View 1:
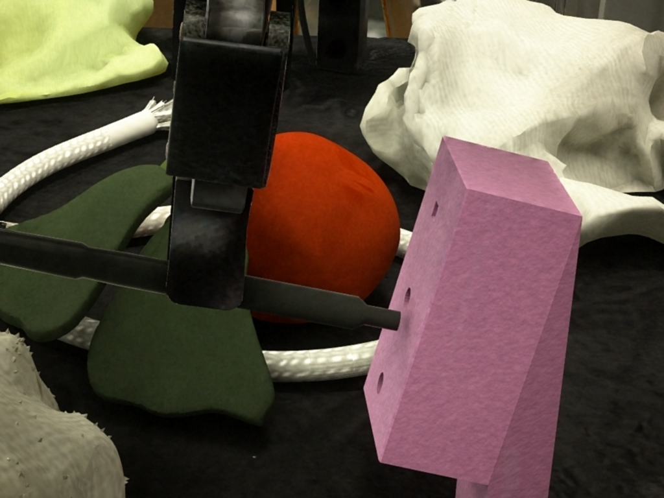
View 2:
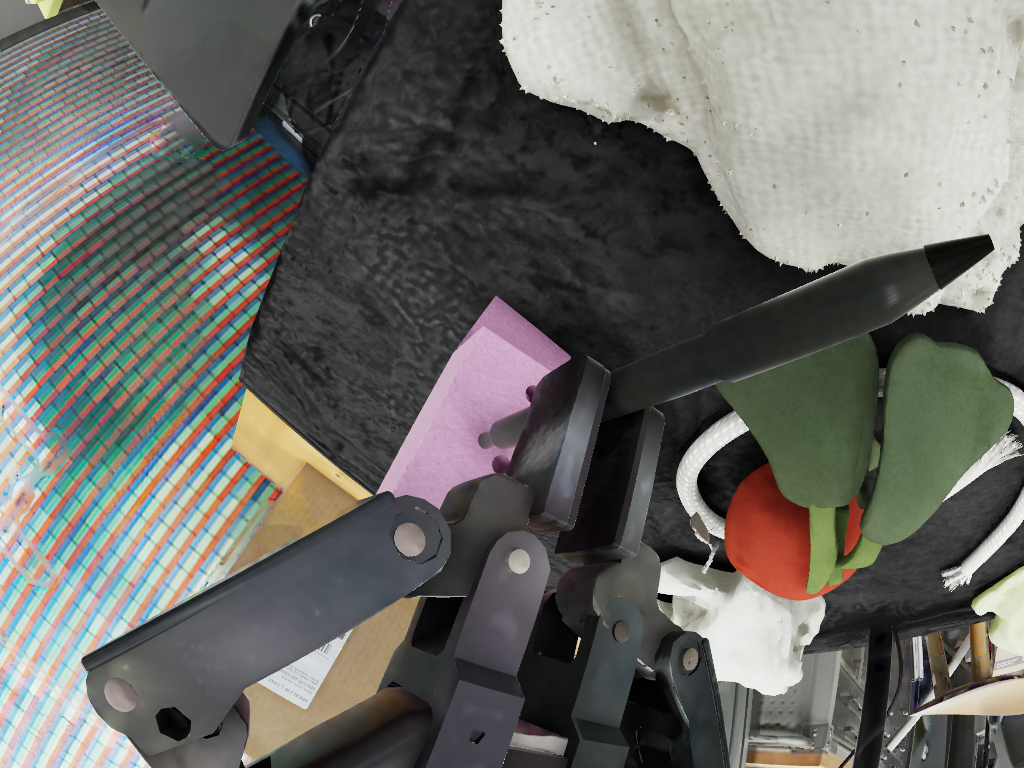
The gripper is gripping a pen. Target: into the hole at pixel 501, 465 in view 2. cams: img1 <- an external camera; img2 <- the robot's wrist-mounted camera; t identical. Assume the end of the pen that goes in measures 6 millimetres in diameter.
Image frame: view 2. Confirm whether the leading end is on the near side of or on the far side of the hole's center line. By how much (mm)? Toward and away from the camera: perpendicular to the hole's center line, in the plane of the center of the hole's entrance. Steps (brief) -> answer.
View 2: leading end at [486, 440], hole at [501, 465]
View 1: leading end at [398, 321], hole at [407, 298]
Let g be the gap along the axis, d the offset away from view 2's camera, and s the offset downward in view 2
s ≈ -9.4 mm
In view 2 it looks -3.4 mm out along the axis: 0.42 g + 0.91 d + 0.06 s = -3.4
In view 1 it looks 1.0 mm out along the axis: 0.98 g + 0.2 d + 0.08 s = 1.0
Solving: g = 2.7 mm, d = -4.4 mm
=> Near side, 4.4 mm

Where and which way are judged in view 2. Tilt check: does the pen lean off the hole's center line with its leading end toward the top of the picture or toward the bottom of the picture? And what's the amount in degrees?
Down, 1°

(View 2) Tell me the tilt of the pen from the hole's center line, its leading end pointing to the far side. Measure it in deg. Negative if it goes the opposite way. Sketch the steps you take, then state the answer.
If it were straight, the pen would be seen about 24° from end-on
It's seen about 28° from end-on
Its back end leans 28 - 24 = 4° to the far side, so its leading end points to the near side
=> -4
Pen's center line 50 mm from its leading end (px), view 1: [233, 290]
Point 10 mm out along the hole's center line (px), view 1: [375, 291]
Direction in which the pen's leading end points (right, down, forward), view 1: [0.98, 0.19, 0.11]
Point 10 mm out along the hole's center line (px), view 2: [513, 462]
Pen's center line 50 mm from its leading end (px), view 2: [575, 409]
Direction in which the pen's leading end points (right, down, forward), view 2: [-0.48, 0.26, 0.84]
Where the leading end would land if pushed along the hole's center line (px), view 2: [483, 441]
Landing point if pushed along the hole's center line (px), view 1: [407, 323]
